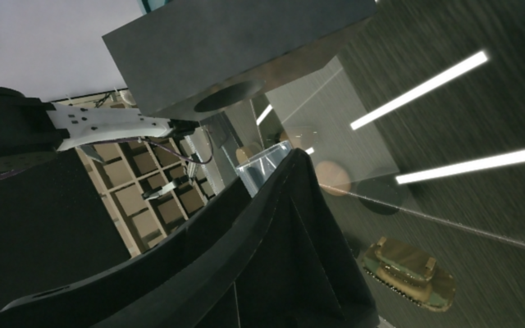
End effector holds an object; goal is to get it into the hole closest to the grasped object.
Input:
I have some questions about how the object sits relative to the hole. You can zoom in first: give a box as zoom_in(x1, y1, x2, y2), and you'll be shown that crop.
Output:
zoom_in(140, 40, 300, 200)
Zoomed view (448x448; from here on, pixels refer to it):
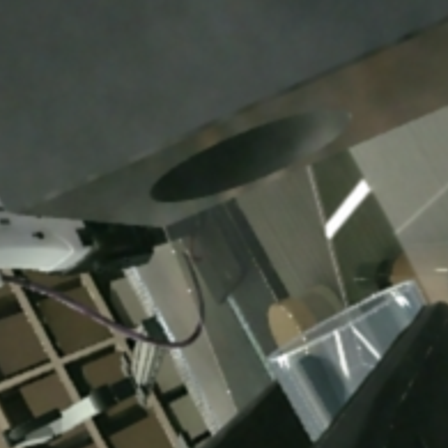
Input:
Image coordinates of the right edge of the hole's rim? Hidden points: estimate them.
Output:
(350, 120)
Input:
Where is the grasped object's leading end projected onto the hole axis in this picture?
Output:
(324, 332)
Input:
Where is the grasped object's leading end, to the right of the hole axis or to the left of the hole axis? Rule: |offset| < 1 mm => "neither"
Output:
right
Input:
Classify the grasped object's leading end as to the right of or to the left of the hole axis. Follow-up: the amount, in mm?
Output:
right, 4 mm
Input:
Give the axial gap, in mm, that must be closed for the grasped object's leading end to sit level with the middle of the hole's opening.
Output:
37 mm
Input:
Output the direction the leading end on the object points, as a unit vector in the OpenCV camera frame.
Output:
[-0.47, -0.87, -0.13]
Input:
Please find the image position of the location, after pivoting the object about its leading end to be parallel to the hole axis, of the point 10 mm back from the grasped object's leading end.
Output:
(355, 358)
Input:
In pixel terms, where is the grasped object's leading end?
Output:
(339, 318)
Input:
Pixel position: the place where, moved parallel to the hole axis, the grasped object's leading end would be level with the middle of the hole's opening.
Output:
(276, 162)
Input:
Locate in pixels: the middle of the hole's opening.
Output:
(253, 160)
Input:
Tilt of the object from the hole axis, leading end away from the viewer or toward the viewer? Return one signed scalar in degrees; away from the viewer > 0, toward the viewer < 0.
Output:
3.2
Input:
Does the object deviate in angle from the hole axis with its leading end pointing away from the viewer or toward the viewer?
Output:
away
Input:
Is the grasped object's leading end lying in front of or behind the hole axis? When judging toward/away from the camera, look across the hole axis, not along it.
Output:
behind
